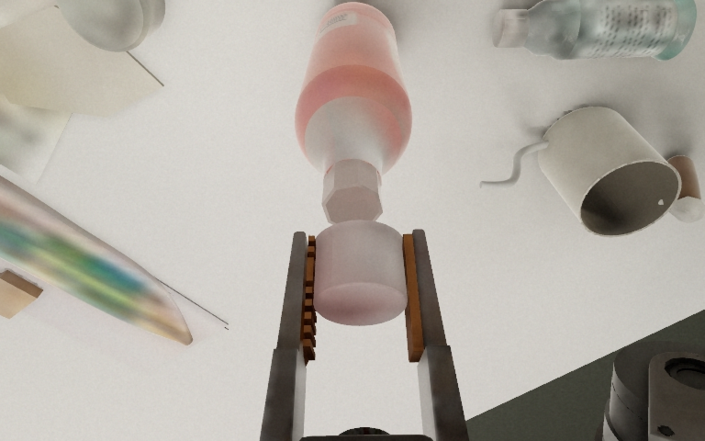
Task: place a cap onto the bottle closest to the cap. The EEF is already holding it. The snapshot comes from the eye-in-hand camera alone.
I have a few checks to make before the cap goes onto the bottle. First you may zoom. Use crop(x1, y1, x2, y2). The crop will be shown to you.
crop(250, 130, 500, 380)
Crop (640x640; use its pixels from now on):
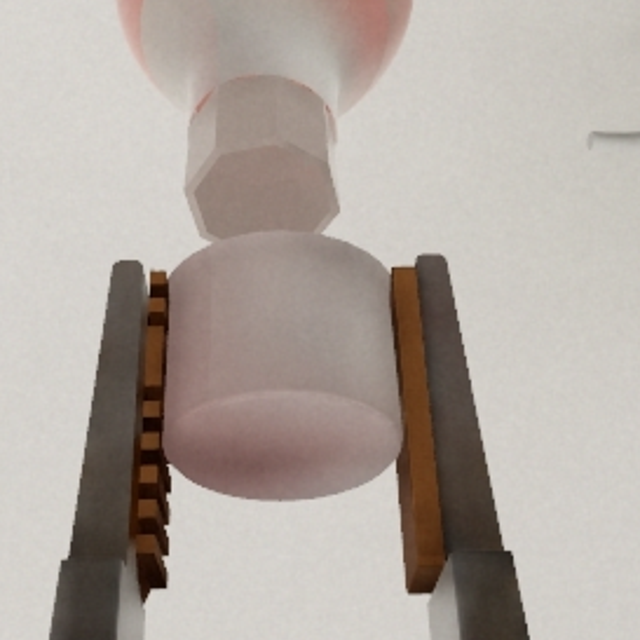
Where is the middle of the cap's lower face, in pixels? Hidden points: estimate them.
(279,302)
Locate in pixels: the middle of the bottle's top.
(262,200)
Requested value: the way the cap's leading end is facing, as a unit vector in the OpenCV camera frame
[-0.01, -0.79, 0.61]
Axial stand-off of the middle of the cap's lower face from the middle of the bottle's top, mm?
26 mm
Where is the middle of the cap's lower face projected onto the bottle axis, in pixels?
(262,314)
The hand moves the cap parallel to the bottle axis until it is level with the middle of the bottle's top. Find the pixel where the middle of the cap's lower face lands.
(277,189)
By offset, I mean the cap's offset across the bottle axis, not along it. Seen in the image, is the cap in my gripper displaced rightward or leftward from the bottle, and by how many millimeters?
Rightward, 2 mm
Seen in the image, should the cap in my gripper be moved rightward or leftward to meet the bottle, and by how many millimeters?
Leftward, 2 mm
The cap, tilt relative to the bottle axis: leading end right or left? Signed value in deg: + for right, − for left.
0
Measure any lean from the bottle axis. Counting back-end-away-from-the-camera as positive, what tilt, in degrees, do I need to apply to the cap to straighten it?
-14 degrees
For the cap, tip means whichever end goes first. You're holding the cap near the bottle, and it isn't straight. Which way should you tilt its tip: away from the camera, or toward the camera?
away
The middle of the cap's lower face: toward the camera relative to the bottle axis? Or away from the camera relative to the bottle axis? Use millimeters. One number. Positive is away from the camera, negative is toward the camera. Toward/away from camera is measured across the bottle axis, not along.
-2
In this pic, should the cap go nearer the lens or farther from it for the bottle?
Farther
